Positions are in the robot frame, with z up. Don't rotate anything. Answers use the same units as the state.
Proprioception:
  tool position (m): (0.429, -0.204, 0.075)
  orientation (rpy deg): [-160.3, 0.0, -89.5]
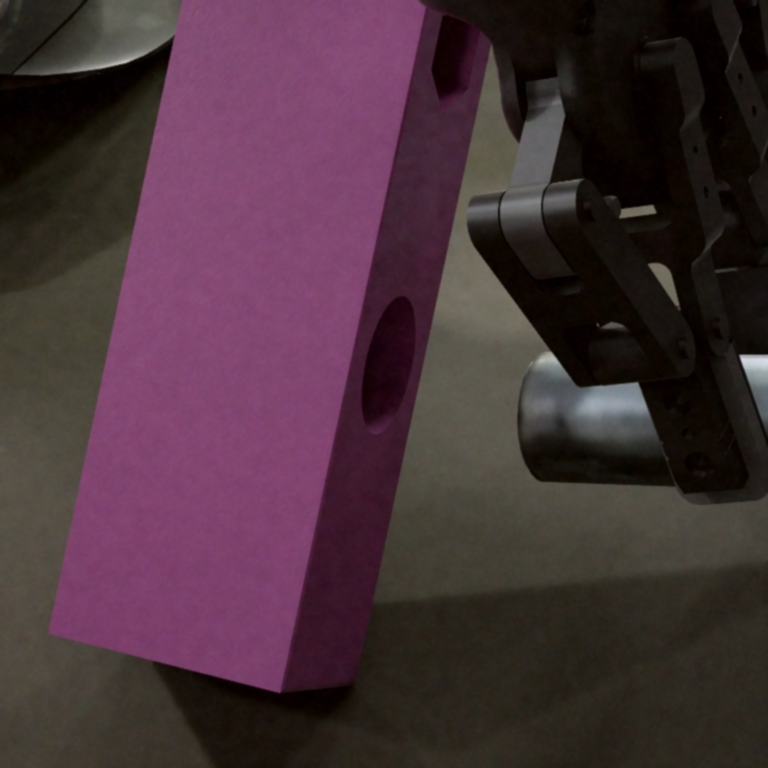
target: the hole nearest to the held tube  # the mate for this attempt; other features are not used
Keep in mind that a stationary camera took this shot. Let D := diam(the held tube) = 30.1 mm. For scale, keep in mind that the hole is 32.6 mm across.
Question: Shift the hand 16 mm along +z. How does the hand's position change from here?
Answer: (0.000, 0.000, 0.016)
